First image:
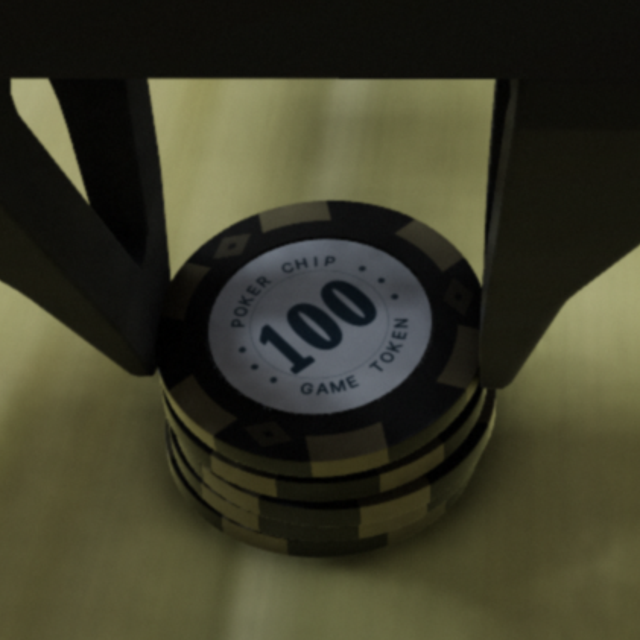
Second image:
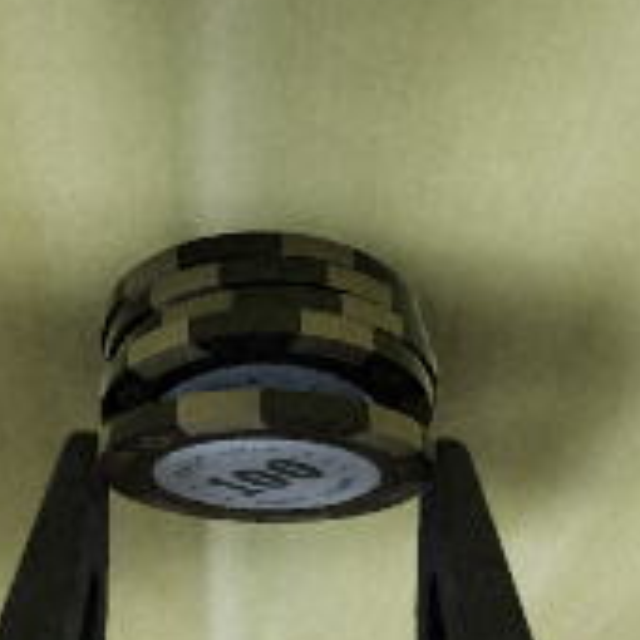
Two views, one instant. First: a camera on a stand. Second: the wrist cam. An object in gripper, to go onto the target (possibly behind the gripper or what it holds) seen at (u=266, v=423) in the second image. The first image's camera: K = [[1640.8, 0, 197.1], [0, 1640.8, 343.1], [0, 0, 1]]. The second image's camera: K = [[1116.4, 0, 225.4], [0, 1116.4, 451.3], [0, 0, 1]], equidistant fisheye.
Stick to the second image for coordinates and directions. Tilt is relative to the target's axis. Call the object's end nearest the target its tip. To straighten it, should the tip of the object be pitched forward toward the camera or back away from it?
The tip should be pitched back away from the camera.
